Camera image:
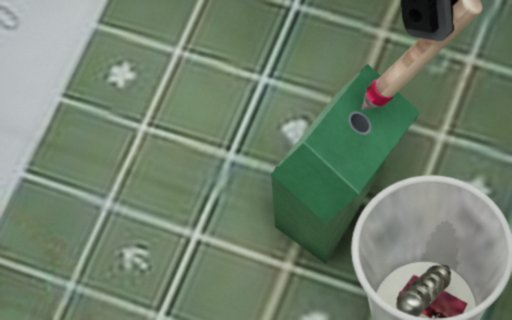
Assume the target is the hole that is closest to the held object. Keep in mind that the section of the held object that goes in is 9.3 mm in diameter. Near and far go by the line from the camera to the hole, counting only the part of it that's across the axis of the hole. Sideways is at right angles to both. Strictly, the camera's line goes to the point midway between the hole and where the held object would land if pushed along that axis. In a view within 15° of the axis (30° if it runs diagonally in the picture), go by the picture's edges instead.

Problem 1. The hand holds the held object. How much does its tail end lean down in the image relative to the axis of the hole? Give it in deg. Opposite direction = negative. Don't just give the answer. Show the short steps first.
Leading end at [362, 109]
50 mm back along its center line: [420, 53]
If it were straight, that would be at [421, 54]
The difference has a component of 0.8 px up in the image
At about 2.19 px/mm, that's 0.8 / 2.19 = 0.4 mm
Its tail end leans asin(0.4 / 50) = 0° that way
=> 0
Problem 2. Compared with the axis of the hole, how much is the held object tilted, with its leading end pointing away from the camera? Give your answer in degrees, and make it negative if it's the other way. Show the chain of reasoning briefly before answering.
Leading end at [362, 109]
50 mm back along its center line: [420, 53]
If it were straight, that would be at [421, 54]
The difference has a component of 0.3 px closer to the camera
At about 1.42 px/mm, that's 0.3 / 1.42 = 0.2 mm
Its tail end leans asin(0.2 / 50) = 0° that way
=> 0
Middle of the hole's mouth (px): [359, 123]
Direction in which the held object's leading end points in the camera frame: [-0.49, 0.49, 0.73]
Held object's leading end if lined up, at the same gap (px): [367, 115]
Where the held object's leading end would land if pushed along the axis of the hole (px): [354, 116]
